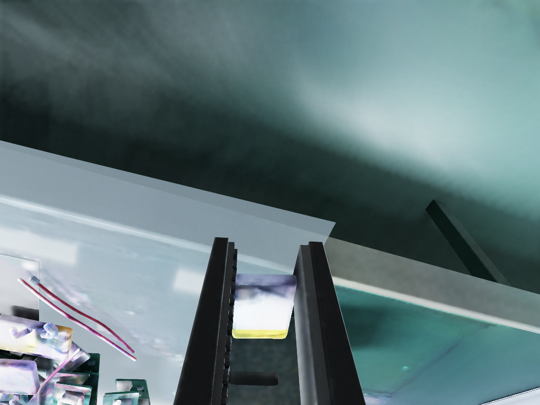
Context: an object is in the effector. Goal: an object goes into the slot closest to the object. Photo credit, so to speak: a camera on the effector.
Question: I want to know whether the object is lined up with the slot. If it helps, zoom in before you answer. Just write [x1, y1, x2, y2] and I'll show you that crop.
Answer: [150, 220, 330, 400]
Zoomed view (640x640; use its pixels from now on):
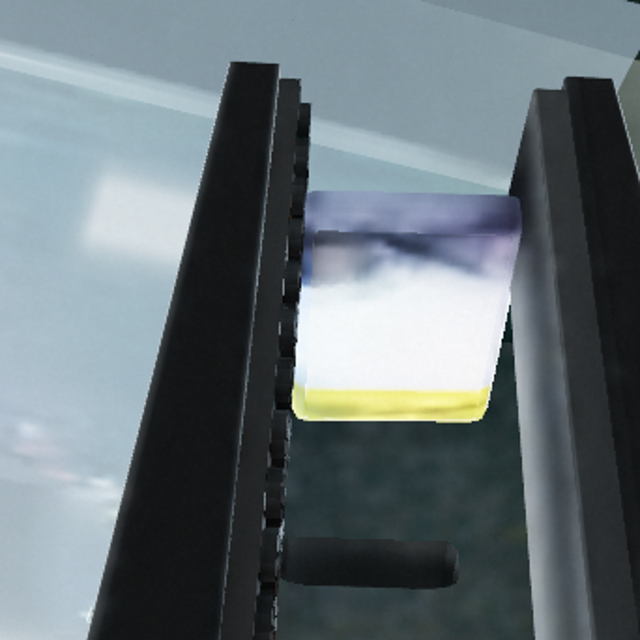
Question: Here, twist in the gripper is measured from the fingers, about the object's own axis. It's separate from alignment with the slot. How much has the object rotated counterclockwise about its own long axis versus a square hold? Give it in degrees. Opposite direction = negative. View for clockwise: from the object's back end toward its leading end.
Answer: +1
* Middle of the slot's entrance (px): (368, 562)
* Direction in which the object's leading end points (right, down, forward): [-0.09, 0.81, 0.58]
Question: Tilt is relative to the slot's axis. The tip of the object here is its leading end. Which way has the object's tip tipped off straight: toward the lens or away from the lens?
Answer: Away from the lens, by 2°.
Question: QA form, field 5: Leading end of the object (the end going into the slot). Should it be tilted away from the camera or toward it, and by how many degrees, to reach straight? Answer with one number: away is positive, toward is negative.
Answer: -2°
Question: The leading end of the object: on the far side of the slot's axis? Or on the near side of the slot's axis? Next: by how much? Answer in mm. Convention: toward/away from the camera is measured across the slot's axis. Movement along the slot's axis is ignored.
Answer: 3 mm to the far side
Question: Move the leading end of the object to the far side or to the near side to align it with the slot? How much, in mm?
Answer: 3 mm to the near side
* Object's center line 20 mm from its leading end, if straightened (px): (405, 287)
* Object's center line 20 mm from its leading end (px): (403, 292)
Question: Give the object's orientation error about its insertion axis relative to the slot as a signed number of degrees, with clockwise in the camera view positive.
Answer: -2°
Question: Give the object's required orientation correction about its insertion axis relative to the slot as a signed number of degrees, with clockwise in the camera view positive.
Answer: 2°
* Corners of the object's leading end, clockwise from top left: (293, 387), (481, 389), (484, 427), (291, 426)
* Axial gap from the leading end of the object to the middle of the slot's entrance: 26 mm
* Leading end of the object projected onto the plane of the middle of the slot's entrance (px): (370, 534)
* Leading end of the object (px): (388, 407)
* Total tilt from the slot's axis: 2 deg
